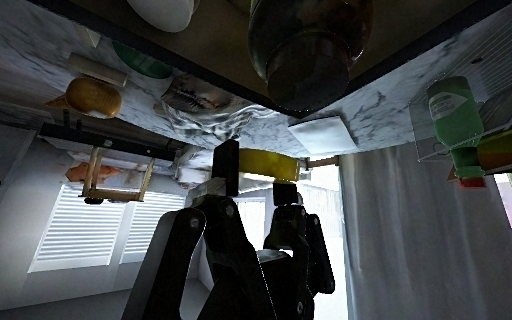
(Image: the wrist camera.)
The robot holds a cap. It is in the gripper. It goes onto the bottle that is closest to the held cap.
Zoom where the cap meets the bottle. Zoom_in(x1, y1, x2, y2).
zoom_in(150, 0, 360, 210)
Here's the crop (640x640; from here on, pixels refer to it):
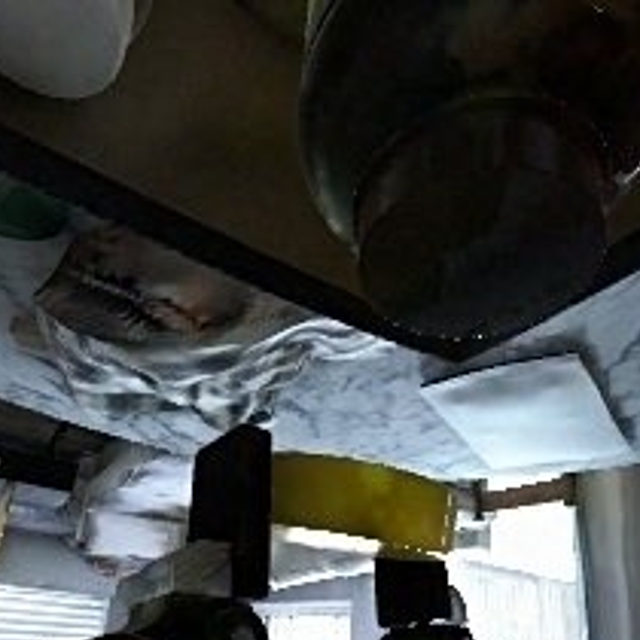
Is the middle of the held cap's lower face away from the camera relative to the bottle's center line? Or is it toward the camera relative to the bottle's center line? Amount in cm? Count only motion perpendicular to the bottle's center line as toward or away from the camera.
Away, 2.9 cm
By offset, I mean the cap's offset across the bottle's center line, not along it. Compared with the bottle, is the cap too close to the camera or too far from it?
Too far
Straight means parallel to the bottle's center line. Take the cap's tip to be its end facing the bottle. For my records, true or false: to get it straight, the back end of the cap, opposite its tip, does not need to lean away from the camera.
True
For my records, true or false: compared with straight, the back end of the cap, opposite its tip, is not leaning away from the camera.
False
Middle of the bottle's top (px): x=474, y=273
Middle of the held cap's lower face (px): x=343, y=484
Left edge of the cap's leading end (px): x=237, y=469
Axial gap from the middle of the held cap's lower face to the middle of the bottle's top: 3.9 cm
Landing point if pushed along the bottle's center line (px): x=351, y=350
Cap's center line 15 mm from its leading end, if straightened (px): x=340, y=542
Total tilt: 8 degrees
